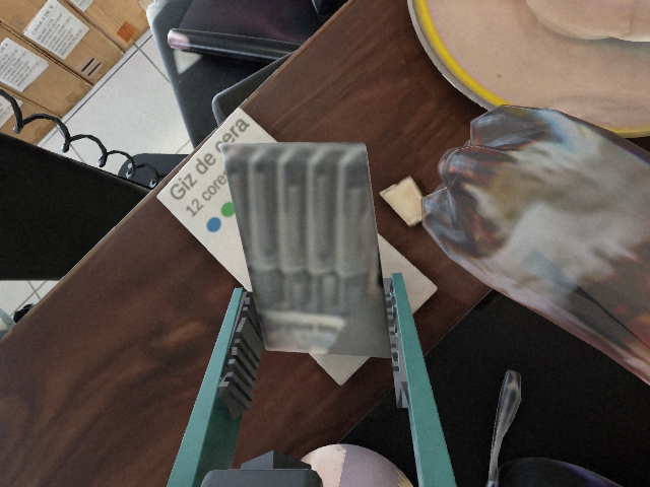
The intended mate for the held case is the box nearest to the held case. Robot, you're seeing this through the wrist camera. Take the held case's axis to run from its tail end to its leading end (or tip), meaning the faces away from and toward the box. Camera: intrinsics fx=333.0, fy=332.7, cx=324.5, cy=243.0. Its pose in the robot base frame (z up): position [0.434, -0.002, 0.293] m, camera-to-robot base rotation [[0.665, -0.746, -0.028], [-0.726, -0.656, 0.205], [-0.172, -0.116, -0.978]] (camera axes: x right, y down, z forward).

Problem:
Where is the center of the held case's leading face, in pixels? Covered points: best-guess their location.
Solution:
[317, 249]
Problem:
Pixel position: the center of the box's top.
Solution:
[284, 237]
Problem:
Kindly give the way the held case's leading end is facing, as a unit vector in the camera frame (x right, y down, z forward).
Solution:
[0.13, -0.27, 0.95]
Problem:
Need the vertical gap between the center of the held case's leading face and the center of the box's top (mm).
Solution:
46.9 mm
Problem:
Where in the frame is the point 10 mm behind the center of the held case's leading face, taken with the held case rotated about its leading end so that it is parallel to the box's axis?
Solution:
[312, 247]
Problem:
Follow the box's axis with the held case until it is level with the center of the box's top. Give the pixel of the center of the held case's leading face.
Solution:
[332, 257]
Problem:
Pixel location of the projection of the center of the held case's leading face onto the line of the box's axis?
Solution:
[255, 225]
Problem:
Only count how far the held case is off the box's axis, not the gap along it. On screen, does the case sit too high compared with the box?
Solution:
No
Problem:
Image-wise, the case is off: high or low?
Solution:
Low
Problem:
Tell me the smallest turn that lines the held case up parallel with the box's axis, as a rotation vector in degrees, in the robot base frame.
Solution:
[-17, 15, 0]
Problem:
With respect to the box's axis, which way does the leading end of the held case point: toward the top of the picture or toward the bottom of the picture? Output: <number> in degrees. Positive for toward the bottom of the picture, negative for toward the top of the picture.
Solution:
-22.5
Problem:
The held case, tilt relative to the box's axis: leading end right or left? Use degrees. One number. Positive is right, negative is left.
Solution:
-1.8
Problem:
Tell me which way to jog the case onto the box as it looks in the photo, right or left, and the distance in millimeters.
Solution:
Left, 30.4 millimeters
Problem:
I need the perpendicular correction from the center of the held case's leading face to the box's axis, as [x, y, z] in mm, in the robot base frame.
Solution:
[-11.3, 30.9, 0.0]
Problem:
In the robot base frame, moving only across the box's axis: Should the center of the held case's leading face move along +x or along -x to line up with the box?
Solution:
-x
